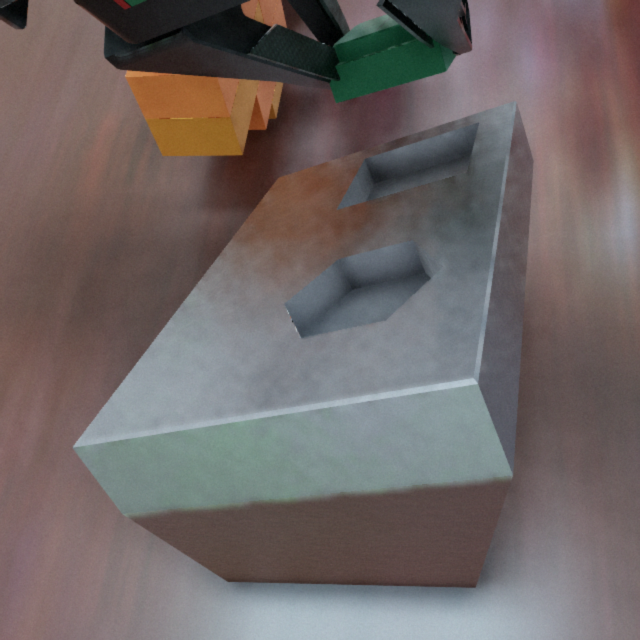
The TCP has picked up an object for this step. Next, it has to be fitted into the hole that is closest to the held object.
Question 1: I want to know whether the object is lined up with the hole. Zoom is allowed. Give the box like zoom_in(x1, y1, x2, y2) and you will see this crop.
zoom_in(270, 0, 560, 290)
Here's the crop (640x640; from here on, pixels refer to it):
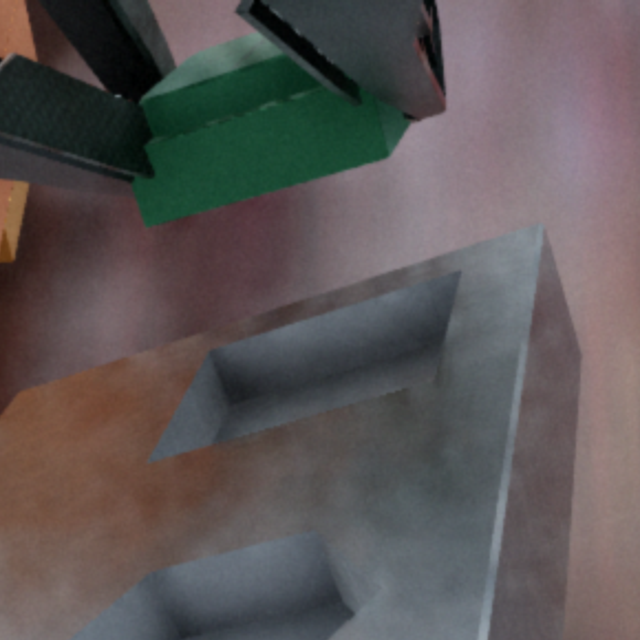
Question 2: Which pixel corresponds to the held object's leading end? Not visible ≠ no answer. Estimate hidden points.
(292, 157)
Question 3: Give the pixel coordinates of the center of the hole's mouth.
(309, 363)
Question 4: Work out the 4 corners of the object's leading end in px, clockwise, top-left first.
(212, 156), (433, 88), (389, 158), (144, 228)
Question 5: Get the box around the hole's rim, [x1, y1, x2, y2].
[146, 269, 462, 463]
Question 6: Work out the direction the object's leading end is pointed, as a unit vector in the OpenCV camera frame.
[0.34, 0.82, 0.45]
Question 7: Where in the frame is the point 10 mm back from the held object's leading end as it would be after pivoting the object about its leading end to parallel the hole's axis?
(265, 79)
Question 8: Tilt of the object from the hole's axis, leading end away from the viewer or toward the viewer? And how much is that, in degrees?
0 degrees
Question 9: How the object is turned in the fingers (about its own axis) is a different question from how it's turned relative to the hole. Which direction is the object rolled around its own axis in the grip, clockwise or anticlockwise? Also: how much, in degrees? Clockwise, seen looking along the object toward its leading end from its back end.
0 degrees
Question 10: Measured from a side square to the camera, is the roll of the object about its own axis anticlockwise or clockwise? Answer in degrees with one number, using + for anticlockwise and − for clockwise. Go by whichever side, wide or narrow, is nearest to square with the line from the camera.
-17
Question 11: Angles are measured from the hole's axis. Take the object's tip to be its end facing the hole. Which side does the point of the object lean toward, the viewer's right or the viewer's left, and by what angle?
The viewer's left, 3°
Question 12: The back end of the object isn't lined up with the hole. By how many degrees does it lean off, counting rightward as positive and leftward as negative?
+3°
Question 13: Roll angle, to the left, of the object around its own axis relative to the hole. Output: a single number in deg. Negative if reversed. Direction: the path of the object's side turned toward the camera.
3
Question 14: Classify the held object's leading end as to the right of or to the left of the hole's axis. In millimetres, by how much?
right, 6.7 mm
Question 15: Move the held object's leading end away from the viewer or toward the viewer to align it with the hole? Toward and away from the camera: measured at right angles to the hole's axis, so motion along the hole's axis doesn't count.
toward
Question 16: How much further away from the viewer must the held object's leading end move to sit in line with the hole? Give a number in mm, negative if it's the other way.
-15.8
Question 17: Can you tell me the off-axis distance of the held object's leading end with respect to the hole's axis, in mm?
17.1 mm
